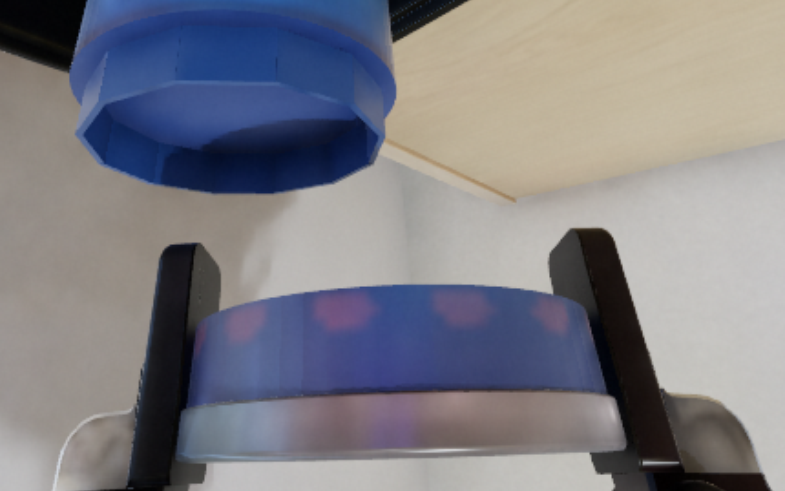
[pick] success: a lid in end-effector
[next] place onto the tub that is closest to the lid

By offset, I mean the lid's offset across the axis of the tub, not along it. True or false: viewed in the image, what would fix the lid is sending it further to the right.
False
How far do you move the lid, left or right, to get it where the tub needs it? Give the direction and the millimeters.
31.1 mm left
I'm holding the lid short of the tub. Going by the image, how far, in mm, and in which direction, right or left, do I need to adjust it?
31.1 mm, left
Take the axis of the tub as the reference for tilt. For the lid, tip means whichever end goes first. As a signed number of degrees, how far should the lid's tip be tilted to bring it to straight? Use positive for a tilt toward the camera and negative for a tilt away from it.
+5.4°
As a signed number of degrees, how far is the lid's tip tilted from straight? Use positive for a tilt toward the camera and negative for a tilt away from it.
-5.4°
